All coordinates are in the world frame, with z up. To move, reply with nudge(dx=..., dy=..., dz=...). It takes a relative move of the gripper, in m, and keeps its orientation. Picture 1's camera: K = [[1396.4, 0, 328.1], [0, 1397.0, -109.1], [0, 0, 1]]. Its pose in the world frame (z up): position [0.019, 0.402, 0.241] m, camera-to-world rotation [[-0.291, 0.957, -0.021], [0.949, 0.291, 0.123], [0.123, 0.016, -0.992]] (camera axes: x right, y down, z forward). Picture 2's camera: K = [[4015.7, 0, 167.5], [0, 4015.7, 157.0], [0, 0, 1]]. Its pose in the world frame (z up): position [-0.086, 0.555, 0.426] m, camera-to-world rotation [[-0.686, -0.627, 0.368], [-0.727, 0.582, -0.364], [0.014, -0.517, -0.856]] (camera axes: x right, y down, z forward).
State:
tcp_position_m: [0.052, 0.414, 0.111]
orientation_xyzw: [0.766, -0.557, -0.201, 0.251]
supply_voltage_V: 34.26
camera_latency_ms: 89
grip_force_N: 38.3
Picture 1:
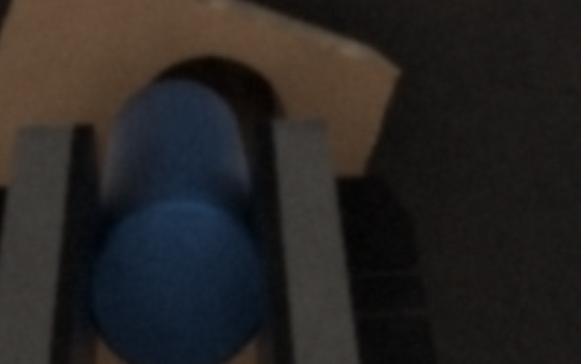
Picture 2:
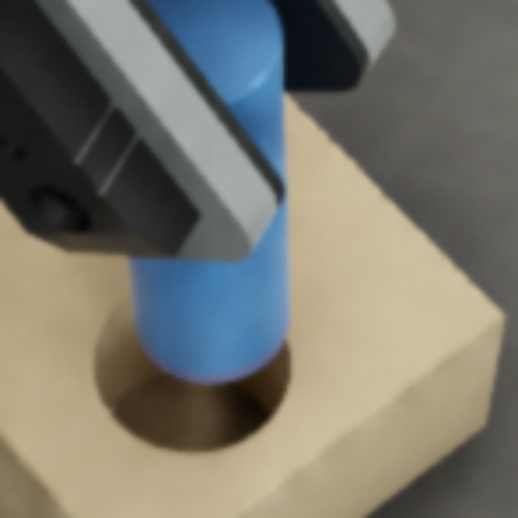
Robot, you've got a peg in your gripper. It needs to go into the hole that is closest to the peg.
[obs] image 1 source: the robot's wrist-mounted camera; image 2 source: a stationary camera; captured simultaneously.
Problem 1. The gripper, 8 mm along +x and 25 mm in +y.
nudge(dx=0.008, dy=0.025, dz=0.000)
